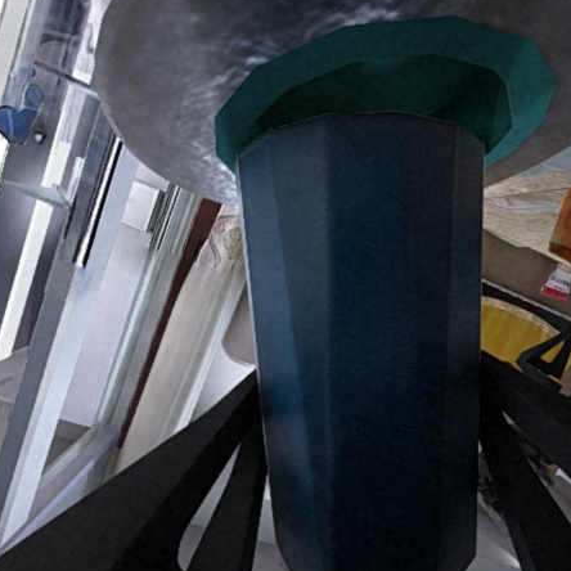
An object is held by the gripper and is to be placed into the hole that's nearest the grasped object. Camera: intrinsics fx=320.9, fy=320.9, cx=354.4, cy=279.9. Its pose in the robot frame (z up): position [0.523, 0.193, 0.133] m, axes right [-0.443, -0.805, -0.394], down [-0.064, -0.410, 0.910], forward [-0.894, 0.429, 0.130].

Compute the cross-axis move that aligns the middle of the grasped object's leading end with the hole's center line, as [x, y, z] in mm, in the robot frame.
[1.8, -6.9, -4.2]
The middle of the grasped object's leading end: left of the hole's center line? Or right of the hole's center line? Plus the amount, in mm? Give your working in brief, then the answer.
Leading end at [359, 173], hole at [378, 153]
Gap along the axis ≈ 3.8 mm
Pushed straight in, it lands at [357, 162]
Its miss has a component of 21.2 px left
Scale that way ≈ 3.08 px/mm
Offset = 21.2 / 3.08 = 6.9 mm
So: 6.9 mm left
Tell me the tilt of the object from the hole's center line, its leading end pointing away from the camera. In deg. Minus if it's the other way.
-3
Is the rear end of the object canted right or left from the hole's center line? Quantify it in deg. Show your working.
Leading end at [359, 173]
50 mm back along its center line: [365, 324]
If it were straight, that would be at [376, 324]
The difference has a component of 10.8 px left
At about 3.08 px/mm, that's 10.8 / 3.08 = 3.5 mm
Its rear end leans asin(3.5 / 50) = 4° that way, so its leading end points right
So: 4 degrees left
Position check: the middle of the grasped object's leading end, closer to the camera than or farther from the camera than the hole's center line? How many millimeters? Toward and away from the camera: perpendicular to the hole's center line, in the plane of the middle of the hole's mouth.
4.6 mm farther
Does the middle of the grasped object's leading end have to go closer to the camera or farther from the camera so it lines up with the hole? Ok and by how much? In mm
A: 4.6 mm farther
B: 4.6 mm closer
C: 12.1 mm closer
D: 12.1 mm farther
B
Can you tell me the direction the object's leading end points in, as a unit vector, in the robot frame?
[0.06, 0.45, -0.89]
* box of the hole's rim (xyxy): [246, 54, 517, 197]
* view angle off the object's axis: 70 degrees
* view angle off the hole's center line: 65 degrees
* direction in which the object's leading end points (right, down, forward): [-0.04, -1.00, 0.03]
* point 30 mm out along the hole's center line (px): [389, 246]
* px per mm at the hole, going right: 3.2
